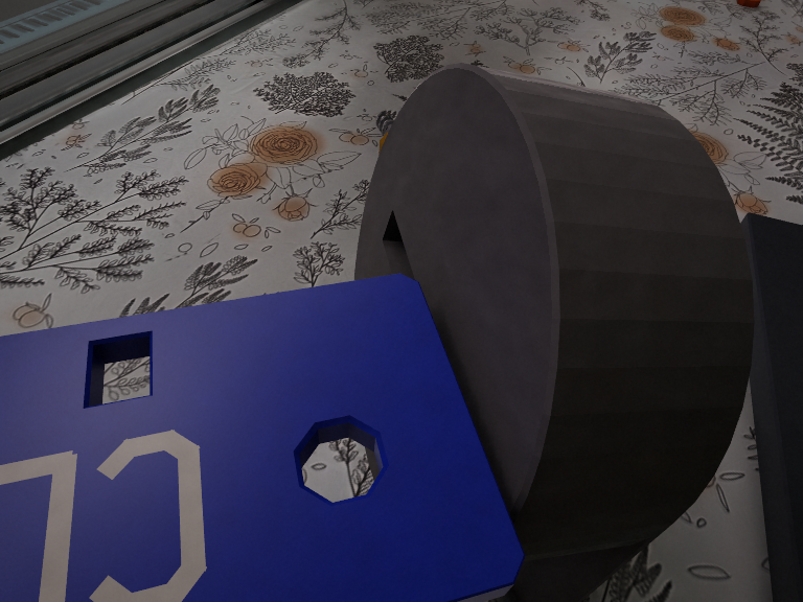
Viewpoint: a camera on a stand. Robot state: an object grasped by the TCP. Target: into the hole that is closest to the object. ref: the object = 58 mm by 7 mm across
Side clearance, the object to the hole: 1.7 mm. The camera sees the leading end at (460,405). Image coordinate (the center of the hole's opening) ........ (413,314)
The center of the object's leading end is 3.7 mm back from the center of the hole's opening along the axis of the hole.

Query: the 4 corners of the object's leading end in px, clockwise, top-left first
(416,275), (530,566), (518,579), (413,298)
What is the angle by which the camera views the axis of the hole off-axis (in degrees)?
68°
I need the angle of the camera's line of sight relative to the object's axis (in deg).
73°
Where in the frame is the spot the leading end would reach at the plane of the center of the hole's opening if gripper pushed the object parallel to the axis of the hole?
(479,405)
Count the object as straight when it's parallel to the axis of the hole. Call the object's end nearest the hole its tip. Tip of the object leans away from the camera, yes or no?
No
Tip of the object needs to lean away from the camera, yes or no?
Yes
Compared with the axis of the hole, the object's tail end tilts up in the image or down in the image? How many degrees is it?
Down, 10°
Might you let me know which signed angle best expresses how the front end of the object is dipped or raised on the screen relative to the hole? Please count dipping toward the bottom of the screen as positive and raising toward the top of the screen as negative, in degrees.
-10°
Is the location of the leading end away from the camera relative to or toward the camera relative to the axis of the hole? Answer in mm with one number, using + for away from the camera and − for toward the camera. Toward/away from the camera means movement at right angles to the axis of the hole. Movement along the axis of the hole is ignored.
-30.6
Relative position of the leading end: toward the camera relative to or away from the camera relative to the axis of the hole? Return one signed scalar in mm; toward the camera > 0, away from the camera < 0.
30.6
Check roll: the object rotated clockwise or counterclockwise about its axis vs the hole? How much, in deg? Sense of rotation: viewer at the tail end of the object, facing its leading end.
Clockwise, 1°
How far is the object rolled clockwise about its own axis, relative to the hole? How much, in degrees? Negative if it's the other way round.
1
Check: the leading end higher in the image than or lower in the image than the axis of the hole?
Lower
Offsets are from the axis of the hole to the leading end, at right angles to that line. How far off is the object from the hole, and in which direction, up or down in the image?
17.9 mm down
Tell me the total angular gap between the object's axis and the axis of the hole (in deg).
13°
